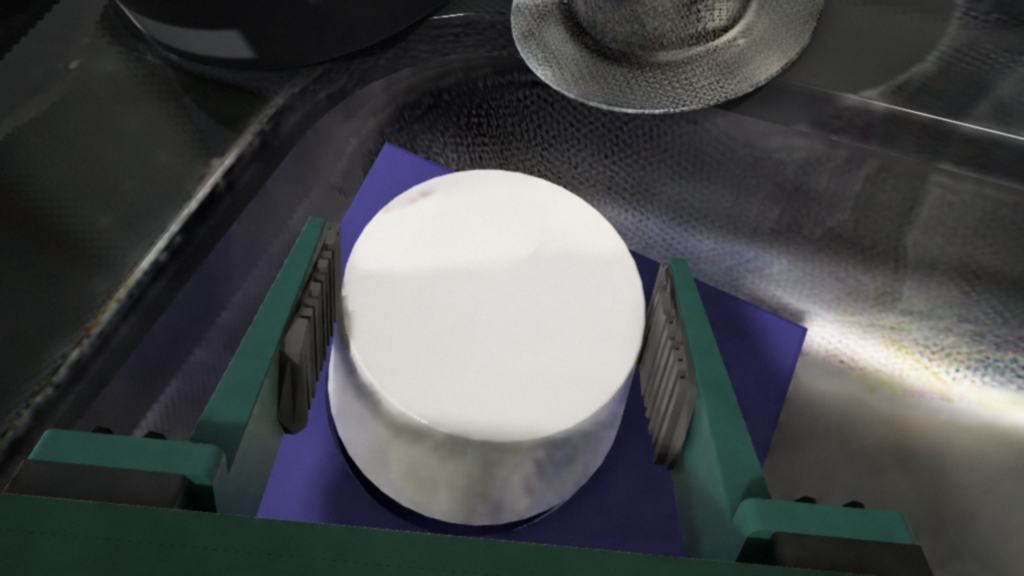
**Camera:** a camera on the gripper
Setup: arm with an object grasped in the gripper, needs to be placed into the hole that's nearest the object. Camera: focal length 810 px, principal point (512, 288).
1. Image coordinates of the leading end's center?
(479, 375)

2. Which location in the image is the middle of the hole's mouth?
(473, 384)

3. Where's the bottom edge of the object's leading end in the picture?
(479, 526)

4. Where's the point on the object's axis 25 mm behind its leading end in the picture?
(487, 338)

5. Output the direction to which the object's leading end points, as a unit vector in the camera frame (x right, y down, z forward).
[-0.12, 0.46, 0.88]

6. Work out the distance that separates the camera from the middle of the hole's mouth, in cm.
23.8 cm

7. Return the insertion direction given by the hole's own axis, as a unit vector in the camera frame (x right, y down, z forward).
[-0.09, 0.31, 0.95]

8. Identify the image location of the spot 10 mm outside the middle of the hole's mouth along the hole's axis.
(474, 377)

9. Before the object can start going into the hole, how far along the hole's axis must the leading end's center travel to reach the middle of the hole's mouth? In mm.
Unclear when looking along the axis: probably 2 to 27 mm. A side view would help.

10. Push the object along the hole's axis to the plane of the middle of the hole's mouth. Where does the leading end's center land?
(476, 384)

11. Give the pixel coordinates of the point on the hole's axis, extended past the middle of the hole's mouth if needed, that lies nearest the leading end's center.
(475, 376)

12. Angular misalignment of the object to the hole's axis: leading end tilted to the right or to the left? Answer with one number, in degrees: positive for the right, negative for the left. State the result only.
-1

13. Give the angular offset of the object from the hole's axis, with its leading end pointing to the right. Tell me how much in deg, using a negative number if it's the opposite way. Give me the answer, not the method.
-1

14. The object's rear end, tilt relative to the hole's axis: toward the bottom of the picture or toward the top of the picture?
Up

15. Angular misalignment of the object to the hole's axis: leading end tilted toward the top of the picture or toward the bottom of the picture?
Down
